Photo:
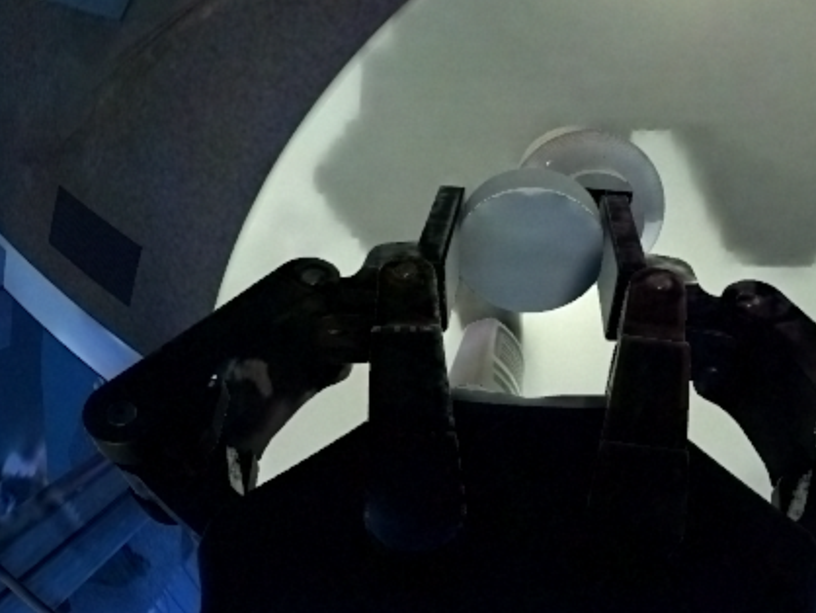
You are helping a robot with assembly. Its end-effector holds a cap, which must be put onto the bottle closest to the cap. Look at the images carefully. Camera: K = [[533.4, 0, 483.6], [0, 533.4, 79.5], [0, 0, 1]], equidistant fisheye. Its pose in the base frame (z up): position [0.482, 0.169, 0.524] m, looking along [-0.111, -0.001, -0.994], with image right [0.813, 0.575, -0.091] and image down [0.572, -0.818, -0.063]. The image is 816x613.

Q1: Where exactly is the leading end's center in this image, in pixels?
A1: x=530, y=231
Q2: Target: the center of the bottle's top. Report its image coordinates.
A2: x=594, y=222
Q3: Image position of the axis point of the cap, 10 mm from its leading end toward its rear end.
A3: x=530, y=251
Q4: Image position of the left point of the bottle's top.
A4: x=543, y=223
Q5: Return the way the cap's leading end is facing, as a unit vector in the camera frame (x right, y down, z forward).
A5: [0.09, -0.26, 0.96]
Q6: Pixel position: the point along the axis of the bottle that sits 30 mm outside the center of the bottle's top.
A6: x=608, y=246
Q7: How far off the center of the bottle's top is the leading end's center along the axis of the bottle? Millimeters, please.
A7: Hard to tell from nearly end-on: roughly 1 to 18 mm. A side view would help.
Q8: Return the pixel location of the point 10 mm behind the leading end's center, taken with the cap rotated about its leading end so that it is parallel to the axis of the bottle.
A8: x=530, y=240
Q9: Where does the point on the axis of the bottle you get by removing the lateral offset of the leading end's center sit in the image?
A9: x=601, y=233
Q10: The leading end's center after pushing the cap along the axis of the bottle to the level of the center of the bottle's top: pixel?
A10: x=530, y=221
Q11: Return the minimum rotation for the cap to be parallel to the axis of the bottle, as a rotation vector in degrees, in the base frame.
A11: [-15, -11, 0]
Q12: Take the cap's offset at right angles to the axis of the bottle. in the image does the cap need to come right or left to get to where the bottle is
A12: right
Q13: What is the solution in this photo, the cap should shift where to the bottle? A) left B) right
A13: B
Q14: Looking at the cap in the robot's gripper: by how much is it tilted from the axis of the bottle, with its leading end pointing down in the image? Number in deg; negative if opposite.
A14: -18.9
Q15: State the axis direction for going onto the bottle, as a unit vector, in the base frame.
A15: [0.00, 0.00, -1.00]
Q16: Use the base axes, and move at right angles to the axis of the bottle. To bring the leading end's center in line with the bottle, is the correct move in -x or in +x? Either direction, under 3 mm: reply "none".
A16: +x
